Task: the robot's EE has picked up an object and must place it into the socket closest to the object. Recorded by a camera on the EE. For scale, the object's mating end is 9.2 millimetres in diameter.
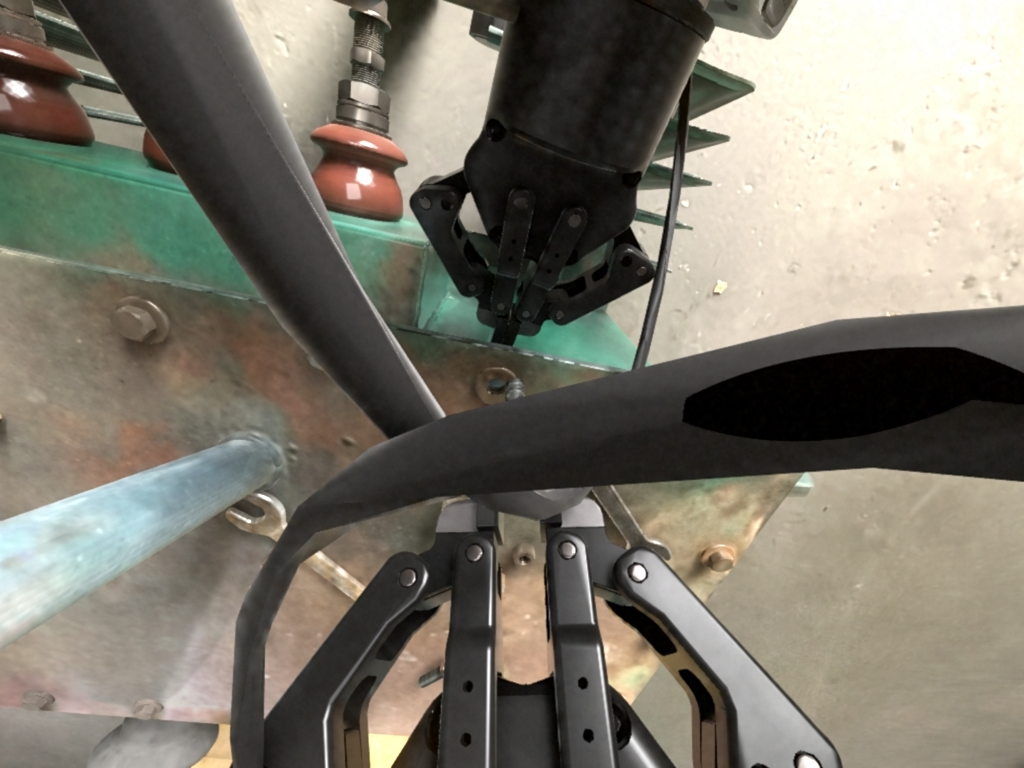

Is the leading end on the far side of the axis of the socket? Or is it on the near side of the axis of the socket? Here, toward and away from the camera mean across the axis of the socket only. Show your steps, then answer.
Leading end at (514, 385), socket at (496, 387)
Gap along the axis ≈ 26.8 mm
Pushed straight in, it lands at (513, 361)
Its miss has a component of 26.1 px to the near side
Scale that way ≈ 1.68 px/mm
Offset = 26.1 / 1.68 = 15.5 mm
Final answer: near side

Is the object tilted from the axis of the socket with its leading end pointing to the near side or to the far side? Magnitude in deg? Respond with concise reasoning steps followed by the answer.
Leading end at (514, 385)
10 mm back along its center line: (515, 397)
If it were straight, that would be at (515, 396)
The difference has a component of 0.9 px to the far side
At about 1.96 px/mm, that's 0.9 / 1.96 = 0.5 mm
Its rear end leans asin(0.5 / 10) = 3° that way, so its leading end points to the near side
Final answer: 3 deg to the near side
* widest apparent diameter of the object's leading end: 19 px
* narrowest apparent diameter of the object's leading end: 16 px
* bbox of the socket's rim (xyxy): [486, 378, 506, 396]
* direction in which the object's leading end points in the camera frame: [-0.02, -0.52, 0.86]
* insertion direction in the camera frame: [-0.02, -0.48, 0.88]
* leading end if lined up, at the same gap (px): (495, 414)
